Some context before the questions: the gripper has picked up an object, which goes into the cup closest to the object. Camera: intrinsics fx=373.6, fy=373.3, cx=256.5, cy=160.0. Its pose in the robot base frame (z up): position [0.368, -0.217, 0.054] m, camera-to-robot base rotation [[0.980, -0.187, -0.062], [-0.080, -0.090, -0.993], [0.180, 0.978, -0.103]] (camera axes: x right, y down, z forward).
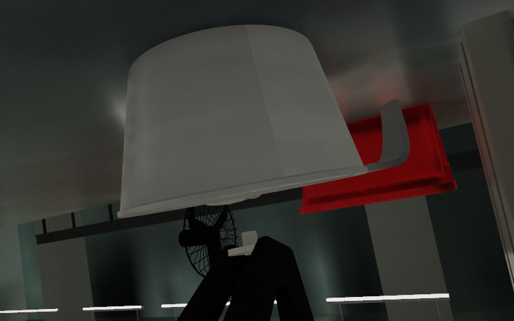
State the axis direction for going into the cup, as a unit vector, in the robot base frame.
[0.00, 0.00, -1.00]
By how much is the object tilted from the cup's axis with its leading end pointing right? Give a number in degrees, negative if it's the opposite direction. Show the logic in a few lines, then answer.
Leading end at (248, 232)
10 mm back along its center line: (253, 261)
If it were straight, that would be at (254, 261)
The difference has a component of 0.8 px left
At about 2.94 px/mm, that's 0.8 / 2.94 = 0.3 mm
Its back end leans asin(0.3 / 10) = 2° that way, so its leading end points right
Answer: +2
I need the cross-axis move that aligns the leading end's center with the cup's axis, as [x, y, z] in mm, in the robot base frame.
[-0.5, -13.9, 0.0]
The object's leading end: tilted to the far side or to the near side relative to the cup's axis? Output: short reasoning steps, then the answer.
Leading end at (248, 232)
10 mm back along its center line: (253, 261)
If it were straight, that would be at (254, 261)
The difference has a component of 0.8 px to the near side
At about 0.47 px/mm, that's 0.8 / 0.47 = 1.7 mm
Its back end leans asin(1.7 / 10) = 10° that way, so its leading end points to the far side
Answer: Far side
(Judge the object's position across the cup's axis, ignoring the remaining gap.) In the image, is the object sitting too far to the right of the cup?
No
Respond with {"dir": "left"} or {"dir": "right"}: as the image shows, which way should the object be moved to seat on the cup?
{"dir": "right"}
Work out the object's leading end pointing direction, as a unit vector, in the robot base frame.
[0.01, -0.18, -0.98]
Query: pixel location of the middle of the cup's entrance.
(245, 195)
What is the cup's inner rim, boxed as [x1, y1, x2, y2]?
[127, 174, 359, 217]
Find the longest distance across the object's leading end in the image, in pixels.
15 px
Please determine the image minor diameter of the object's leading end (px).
2 px
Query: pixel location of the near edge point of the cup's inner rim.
(245, 193)
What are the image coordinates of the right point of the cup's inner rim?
(356, 175)
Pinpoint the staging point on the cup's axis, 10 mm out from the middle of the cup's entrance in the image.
(250, 221)
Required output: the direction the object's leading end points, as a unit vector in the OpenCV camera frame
[-0.15, -0.95, 0.28]
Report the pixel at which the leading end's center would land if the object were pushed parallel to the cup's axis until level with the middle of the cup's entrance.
(242, 195)
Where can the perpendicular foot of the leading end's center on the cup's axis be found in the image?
(251, 228)
